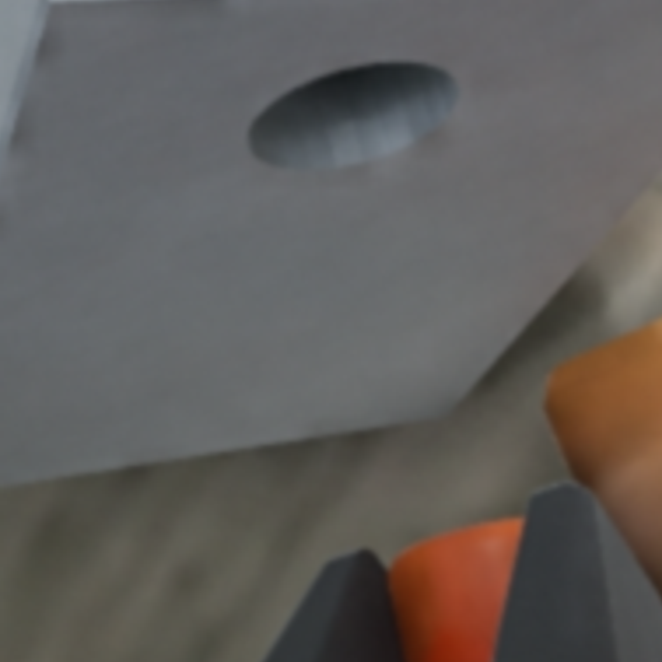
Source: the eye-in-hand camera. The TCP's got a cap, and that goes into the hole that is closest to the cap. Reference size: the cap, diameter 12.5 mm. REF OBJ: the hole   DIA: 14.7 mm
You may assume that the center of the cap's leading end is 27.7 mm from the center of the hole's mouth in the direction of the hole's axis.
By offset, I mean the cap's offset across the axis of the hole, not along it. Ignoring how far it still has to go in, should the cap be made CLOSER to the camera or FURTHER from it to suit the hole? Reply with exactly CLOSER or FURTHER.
CLOSER

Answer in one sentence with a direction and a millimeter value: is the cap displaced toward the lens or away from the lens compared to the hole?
It is displaced 7.9 mm away from the lens.

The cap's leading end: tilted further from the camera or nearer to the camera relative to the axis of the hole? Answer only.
Nearer
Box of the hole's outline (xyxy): [247, 61, 459, 170]
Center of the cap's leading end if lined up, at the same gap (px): [463, 513]

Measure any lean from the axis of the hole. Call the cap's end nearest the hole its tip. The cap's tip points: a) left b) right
b

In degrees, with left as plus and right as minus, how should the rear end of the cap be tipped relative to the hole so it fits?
-4°
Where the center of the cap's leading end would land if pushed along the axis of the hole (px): [373, 161]
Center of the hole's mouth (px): [354, 118]

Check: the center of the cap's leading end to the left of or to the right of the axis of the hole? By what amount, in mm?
0.5 mm right
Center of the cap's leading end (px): [479, 539]
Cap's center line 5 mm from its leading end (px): [496, 618]
